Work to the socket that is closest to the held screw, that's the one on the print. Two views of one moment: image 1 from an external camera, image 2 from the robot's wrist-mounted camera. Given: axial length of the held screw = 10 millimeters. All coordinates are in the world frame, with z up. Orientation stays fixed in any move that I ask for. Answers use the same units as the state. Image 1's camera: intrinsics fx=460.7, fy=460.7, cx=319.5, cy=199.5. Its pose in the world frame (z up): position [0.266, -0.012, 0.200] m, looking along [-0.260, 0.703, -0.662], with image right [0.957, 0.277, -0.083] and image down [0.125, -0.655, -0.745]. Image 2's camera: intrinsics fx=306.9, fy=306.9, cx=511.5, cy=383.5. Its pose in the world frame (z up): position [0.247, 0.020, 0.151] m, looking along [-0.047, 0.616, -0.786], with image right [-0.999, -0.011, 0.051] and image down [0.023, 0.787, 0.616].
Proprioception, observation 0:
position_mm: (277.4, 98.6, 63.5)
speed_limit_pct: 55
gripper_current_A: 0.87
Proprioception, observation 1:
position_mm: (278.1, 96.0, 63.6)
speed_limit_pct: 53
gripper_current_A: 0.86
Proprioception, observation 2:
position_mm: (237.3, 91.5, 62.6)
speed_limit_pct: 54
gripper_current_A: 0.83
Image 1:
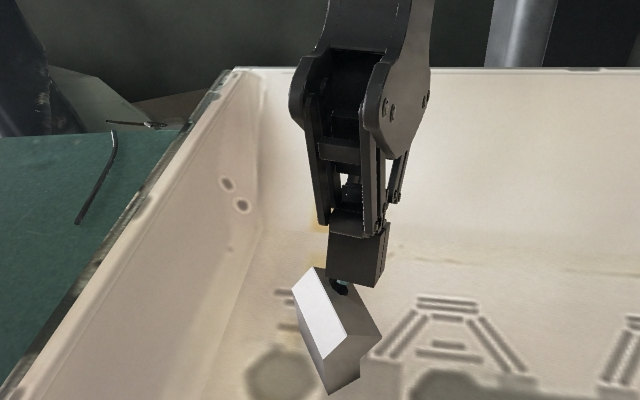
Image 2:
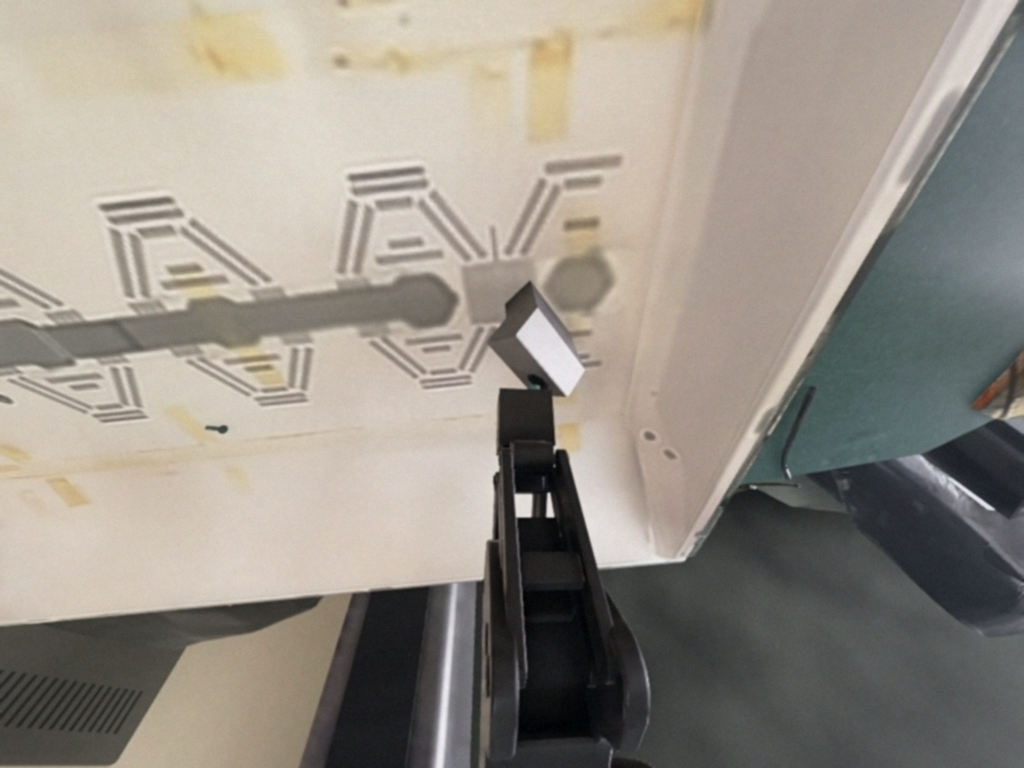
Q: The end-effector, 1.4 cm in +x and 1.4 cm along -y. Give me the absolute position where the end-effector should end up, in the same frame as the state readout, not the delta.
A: (251.3, 77.5, 62.6)
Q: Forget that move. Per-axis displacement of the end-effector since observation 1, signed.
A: (-40.8, -4.5, -1.0)
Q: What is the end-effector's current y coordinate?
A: 91.5
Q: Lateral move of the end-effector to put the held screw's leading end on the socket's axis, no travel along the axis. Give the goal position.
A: (237.1, 91.9, 62.6)
